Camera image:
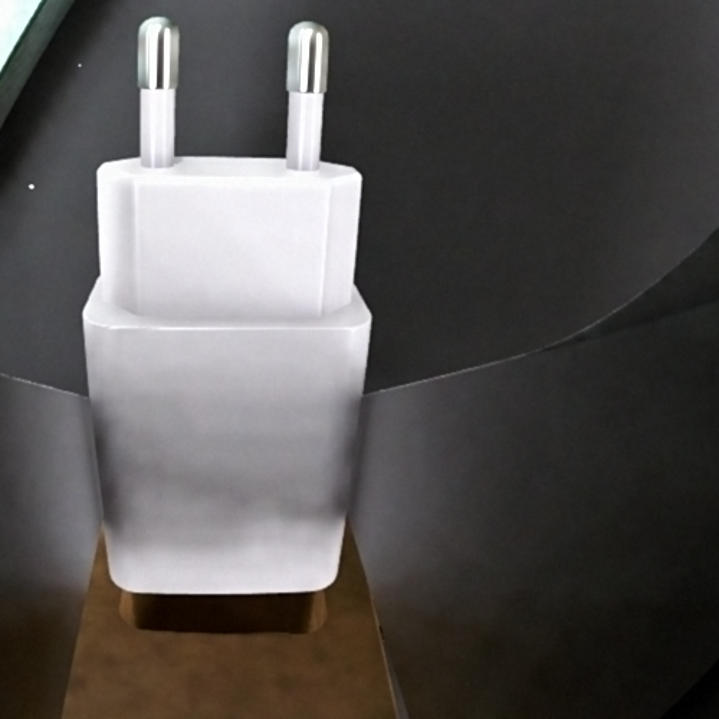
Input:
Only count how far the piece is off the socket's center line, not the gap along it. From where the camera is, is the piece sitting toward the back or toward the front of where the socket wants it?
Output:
front
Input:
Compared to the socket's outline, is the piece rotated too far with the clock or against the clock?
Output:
against
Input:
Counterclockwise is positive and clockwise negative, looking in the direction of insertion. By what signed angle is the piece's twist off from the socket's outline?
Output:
+2°
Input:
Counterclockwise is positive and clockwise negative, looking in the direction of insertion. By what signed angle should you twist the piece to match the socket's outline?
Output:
-2°
